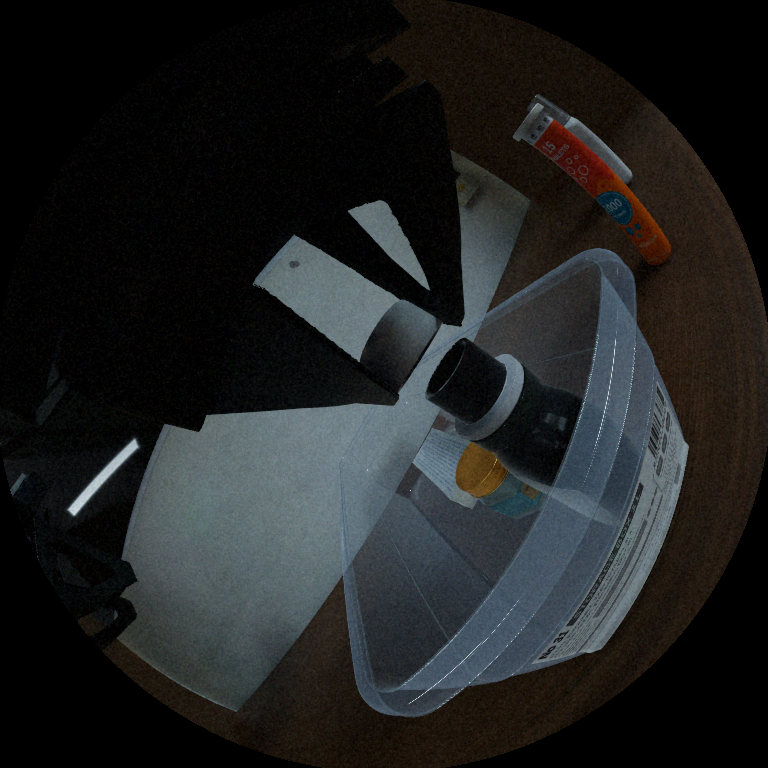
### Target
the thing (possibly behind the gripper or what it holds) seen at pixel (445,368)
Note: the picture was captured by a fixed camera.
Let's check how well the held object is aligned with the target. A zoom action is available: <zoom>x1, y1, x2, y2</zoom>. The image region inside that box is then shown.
<zoom>360, 290, 520, 450</zoom>
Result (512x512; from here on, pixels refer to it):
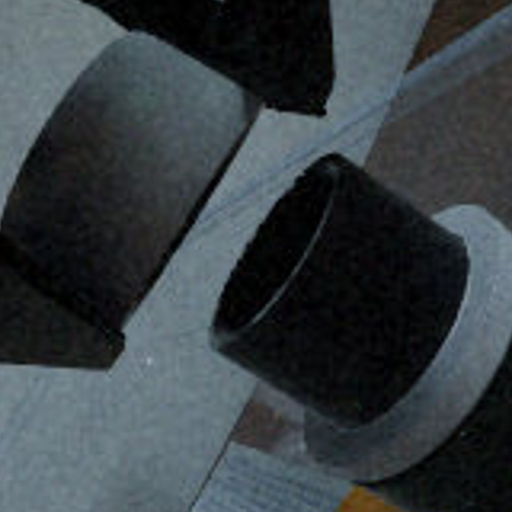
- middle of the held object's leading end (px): (193, 217)
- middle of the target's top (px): (274, 250)
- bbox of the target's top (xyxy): [208, 152, 344, 352]
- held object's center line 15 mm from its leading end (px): (78, 146)
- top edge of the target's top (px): (337, 150)
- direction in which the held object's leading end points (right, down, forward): [0.84, 0.54, -0.10]
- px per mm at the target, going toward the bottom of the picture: 10.6
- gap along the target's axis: 5.8 mm
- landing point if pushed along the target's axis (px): (236, 245)
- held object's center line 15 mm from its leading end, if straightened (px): (76, 144)

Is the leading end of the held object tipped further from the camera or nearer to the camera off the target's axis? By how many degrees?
nearer, 11.1 degrees

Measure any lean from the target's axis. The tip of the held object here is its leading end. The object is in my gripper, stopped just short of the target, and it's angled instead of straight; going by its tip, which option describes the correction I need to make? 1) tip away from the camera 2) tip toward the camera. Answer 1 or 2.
1

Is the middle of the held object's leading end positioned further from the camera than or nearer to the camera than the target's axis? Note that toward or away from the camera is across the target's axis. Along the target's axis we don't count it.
further

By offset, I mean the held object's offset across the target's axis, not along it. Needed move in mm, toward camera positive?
14.7 mm
